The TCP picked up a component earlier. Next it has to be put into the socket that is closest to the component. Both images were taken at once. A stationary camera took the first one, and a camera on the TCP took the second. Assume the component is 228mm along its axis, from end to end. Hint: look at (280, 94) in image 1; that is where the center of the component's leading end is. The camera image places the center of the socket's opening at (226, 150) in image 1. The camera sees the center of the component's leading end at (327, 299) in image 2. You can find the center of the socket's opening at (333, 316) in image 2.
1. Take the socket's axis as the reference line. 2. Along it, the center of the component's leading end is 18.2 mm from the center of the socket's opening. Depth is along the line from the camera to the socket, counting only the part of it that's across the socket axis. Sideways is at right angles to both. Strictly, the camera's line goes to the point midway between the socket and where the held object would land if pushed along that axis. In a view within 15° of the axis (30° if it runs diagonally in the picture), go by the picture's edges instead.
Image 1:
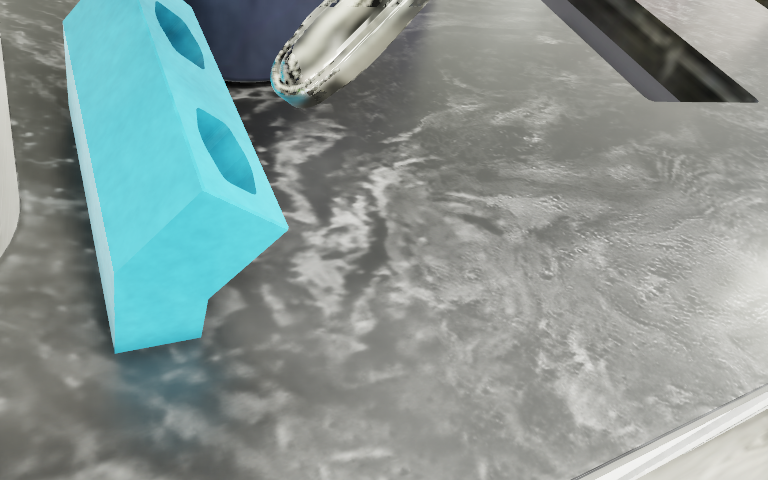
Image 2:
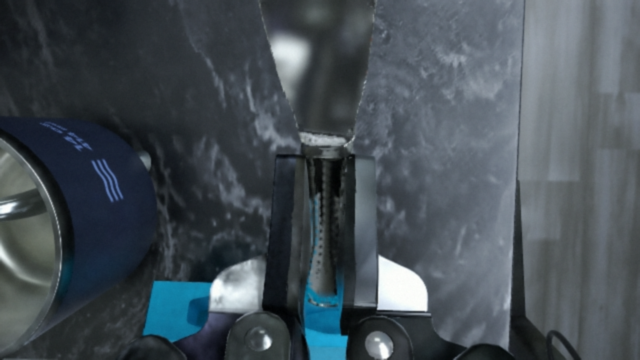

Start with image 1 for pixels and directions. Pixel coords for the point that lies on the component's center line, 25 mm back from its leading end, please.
(360, 19)
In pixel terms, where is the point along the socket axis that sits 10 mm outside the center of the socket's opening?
(255, 122)
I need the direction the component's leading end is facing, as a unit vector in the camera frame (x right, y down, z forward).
[-0.76, 0.60, 0.26]
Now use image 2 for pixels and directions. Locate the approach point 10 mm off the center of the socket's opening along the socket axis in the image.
(333, 309)
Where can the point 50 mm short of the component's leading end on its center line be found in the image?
(327, 250)
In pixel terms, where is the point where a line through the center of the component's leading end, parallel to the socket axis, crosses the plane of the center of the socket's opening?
(327, 312)
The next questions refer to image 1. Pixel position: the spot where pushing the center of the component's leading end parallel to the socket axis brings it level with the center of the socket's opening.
(227, 145)
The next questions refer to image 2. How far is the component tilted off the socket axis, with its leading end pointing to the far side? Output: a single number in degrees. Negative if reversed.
0
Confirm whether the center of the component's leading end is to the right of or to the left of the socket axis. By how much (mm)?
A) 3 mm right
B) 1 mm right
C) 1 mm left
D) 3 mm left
D
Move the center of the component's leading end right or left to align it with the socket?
right
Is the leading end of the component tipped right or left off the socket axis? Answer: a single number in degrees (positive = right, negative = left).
-1
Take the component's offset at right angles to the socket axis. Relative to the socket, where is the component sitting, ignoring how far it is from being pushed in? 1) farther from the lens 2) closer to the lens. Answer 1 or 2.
1
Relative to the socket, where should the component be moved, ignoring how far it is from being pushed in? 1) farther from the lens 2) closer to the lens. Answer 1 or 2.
2
